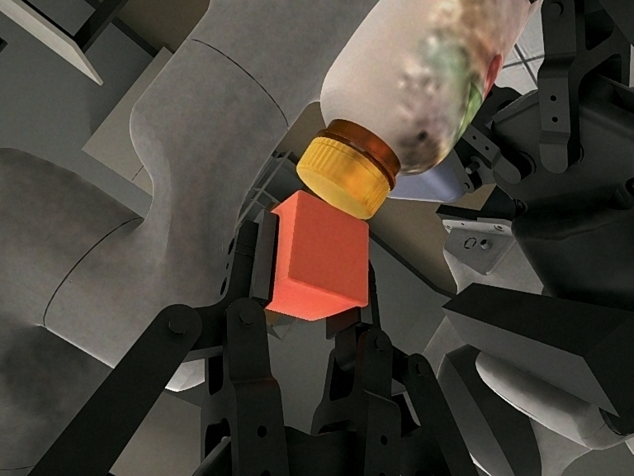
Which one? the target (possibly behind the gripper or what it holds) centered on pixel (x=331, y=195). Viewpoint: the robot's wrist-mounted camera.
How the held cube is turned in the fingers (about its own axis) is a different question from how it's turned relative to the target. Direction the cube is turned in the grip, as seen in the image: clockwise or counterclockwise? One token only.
clockwise

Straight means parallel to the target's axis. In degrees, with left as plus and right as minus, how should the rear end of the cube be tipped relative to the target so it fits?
+25°

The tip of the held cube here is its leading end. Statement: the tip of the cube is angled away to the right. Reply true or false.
false

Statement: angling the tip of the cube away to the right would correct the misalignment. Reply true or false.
true

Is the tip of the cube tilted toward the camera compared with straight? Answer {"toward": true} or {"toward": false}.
{"toward": false}

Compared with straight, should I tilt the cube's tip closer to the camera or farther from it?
Closer to the camera.

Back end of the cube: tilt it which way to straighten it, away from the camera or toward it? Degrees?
Away from the camera, 27°
